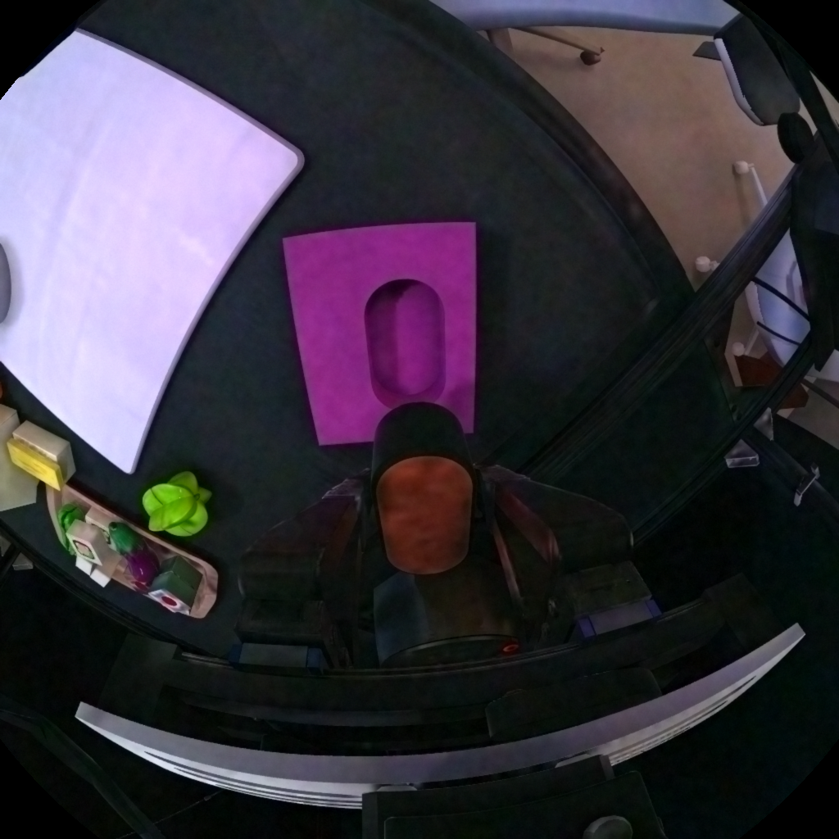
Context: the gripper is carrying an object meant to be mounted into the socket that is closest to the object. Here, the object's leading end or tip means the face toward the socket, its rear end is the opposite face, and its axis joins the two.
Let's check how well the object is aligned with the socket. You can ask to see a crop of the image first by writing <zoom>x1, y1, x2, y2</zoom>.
<zoom>250, 210, 670, 630</zoom>
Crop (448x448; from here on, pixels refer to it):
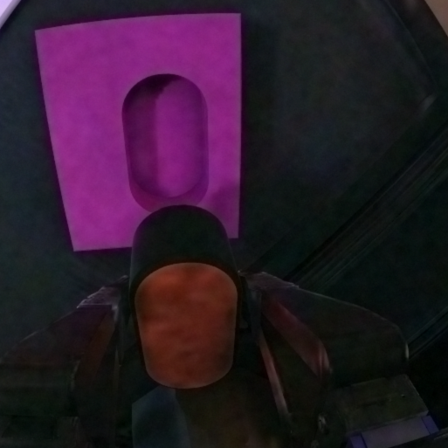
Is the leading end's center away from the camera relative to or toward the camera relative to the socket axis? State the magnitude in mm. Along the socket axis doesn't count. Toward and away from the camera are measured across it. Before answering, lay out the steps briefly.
Leading end at [181, 276], socket at [167, 149]
Gap along the axis ≈ 43.0 mm
Pushed straight in, it lands at [174, 223]
Its miss has a component of 74.4 px away from the camera
Scale that way ≈ 1.87 px/mm
Offset = 74.4 / 1.87 = 39.8 mm
Answer: Away, 39.8 mm
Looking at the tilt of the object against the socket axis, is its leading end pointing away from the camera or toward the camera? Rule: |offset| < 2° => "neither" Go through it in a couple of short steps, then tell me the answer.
Leading end at [181, 276]
30 mm back along its center line: [187, 329]
If it were straight, that would be at [188, 328]
The difference has a component of 0.4 px away from the camera
At about 1.92 px/mm, that's 0.4 / 1.92 = 0.2 mm
Its rear end leans asin(0.2 / 30) = 0° that way
Answer: neither
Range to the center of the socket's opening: 17.9 cm
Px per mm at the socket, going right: 2.2
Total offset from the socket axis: 39.8 mm
